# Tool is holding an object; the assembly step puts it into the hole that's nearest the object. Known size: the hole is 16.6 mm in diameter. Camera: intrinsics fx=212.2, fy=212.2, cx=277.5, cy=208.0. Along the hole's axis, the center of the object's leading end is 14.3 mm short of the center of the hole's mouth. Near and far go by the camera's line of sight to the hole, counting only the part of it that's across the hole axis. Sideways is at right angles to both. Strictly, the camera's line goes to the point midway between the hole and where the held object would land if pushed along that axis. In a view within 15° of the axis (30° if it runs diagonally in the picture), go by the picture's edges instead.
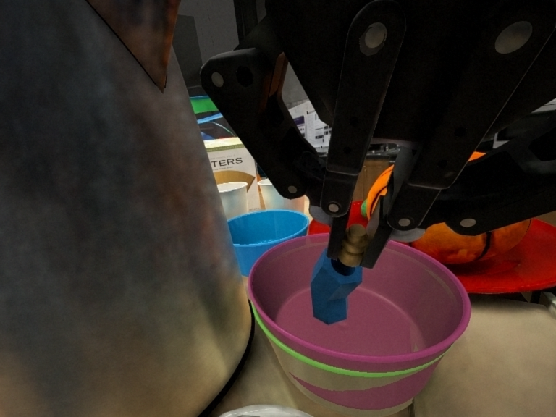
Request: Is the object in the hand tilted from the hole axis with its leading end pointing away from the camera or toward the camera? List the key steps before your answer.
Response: Leading end at [350, 255]
20 mm back along its center line: [356, 234]
If it were straight, that would be at [366, 234]
The difference has a component of 4.8 px toward the camera
At about 1.29 px/mm, that's 4.8 / 1.29 = 3.7 mm
Its back end leans asin(3.7 / 20) = 11° that way, so its leading end points away from the camera
=> away
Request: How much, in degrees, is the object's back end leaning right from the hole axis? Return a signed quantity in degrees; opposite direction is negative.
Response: -11
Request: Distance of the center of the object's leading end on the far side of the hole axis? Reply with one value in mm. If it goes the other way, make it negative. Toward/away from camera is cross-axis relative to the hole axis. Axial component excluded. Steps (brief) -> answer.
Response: Leading end at [350, 255], hole at [343, 263]
Gap along the axis ≈ 14.3 mm
Pushed straight in, it lands at [341, 267]
Its miss has a component of 3.8 px toward the camera
Scale that way ≈ 1.21 px/mm
Offset = 3.8 / 1.21 = 3.1 mm
=> -3.1
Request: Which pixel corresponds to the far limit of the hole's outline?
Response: [349, 256]
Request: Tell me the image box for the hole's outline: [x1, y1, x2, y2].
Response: [330, 252, 355, 275]
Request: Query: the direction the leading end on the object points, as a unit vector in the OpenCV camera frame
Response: [0.09, 0.69, 0.72]
